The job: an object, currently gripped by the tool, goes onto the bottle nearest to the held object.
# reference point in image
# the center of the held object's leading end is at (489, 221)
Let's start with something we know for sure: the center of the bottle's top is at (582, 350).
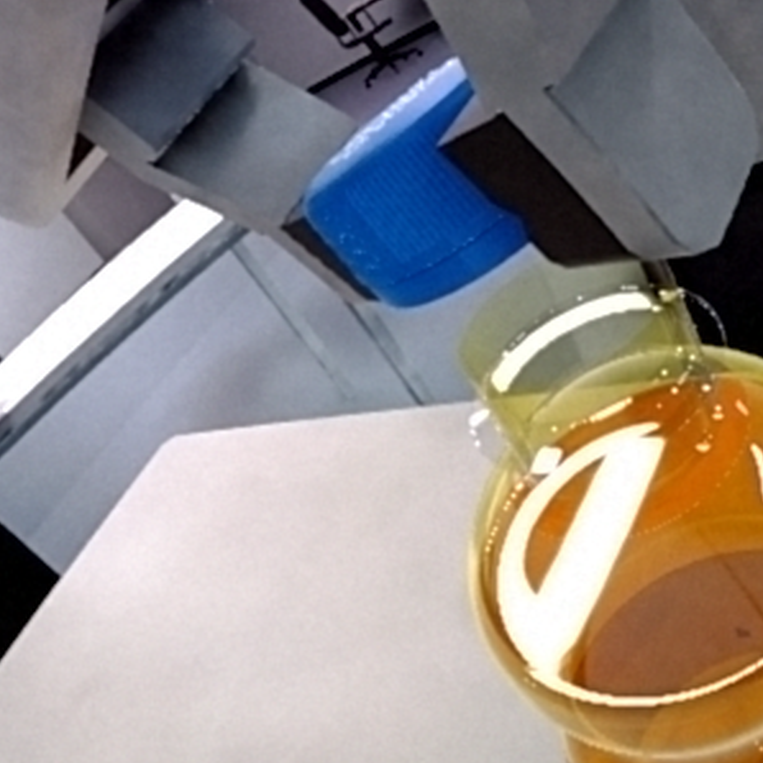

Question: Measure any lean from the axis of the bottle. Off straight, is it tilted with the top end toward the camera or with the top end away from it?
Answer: Top away

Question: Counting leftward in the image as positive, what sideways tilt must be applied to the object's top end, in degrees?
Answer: -8°

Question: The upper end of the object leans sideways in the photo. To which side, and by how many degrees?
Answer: Left, 8°

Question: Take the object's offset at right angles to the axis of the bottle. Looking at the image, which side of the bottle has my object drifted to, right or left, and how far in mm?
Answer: Left, 2.0 mm

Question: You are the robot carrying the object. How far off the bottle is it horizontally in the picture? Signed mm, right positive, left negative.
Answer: -2.0 mm

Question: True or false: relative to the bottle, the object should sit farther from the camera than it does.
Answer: False

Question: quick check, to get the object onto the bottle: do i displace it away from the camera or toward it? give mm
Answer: toward the camera, 2.2 mm

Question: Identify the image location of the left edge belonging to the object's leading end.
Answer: (385, 300)

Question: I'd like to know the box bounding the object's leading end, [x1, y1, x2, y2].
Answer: [386, 139, 601, 313]

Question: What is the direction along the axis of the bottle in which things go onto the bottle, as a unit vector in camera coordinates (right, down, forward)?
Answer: [0.57, 0.68, 0.45]

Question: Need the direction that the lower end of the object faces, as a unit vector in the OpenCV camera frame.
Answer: [0.67, 0.66, 0.34]

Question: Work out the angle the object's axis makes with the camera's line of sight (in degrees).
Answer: 74 deg

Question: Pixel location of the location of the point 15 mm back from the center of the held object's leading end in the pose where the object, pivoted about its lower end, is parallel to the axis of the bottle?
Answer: (412, 98)

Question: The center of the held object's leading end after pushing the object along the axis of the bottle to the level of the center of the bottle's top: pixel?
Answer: (561, 349)
